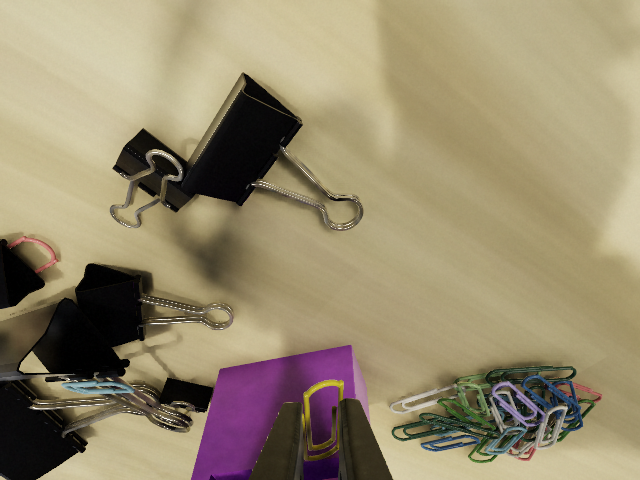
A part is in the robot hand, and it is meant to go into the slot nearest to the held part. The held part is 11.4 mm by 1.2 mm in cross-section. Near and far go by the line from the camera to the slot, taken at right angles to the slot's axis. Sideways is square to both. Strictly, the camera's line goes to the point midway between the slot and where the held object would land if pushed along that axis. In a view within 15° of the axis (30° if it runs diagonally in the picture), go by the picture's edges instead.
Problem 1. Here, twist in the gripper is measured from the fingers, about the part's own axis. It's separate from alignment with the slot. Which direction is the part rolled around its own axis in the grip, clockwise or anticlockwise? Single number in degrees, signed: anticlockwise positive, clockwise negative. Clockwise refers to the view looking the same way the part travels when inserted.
18

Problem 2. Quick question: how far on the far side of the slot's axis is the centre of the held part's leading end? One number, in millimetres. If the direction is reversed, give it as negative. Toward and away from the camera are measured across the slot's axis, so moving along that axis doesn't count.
1

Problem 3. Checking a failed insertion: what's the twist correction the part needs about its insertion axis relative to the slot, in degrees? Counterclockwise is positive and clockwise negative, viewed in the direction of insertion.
-17°

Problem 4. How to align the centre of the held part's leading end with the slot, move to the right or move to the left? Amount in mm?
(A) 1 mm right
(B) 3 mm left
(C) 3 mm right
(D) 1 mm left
B

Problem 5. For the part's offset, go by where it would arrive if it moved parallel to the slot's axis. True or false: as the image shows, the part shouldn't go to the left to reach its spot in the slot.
False

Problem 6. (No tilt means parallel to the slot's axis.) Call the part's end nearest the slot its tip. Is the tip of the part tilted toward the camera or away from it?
away

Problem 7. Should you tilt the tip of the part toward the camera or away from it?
toward

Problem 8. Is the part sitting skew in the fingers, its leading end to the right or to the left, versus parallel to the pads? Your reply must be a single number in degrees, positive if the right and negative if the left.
1

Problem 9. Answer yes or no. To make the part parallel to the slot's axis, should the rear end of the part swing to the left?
yes

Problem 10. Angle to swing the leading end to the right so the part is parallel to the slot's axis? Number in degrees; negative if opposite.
10

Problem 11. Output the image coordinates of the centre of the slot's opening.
(316, 470)

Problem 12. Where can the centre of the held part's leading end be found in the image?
(322, 457)

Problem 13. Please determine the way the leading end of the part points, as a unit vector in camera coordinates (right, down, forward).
[0.01, 0.77, 0.64]

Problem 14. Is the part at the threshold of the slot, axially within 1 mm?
yes

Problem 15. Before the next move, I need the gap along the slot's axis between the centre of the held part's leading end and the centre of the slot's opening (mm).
1 mm

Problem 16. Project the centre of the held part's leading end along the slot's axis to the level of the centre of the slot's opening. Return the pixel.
(323, 458)

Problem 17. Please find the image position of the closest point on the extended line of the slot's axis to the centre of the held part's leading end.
(315, 468)

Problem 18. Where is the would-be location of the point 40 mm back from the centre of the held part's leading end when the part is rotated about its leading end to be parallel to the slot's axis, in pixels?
(276, 377)

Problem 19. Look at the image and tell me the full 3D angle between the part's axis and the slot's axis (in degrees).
16°
